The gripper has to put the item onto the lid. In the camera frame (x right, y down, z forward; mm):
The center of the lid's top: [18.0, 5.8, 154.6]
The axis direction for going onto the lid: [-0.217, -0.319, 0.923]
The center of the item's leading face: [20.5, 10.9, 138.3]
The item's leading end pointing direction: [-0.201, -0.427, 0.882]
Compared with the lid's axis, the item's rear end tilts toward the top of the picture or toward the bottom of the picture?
Down
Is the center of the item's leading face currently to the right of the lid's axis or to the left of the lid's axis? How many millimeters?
1.3 mm left
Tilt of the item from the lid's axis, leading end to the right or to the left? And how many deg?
1 deg right
